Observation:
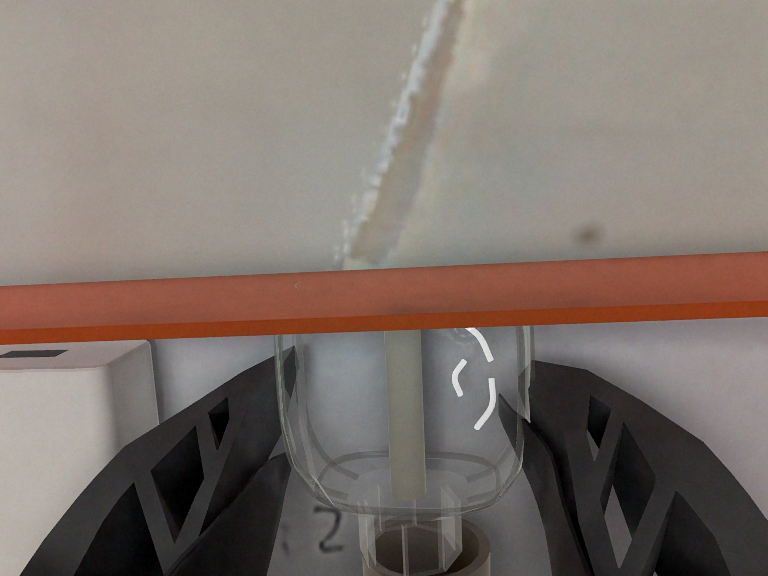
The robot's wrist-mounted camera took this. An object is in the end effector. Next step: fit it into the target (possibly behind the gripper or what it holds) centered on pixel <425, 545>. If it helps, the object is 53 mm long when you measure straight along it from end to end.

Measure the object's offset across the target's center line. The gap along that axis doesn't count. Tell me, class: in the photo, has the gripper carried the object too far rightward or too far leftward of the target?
It has carried it too far leftward.
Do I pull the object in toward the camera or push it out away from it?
Push it out away from the camera, 1.6 mm.
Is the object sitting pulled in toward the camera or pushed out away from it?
Pulled in toward the camera, 1.6 mm.
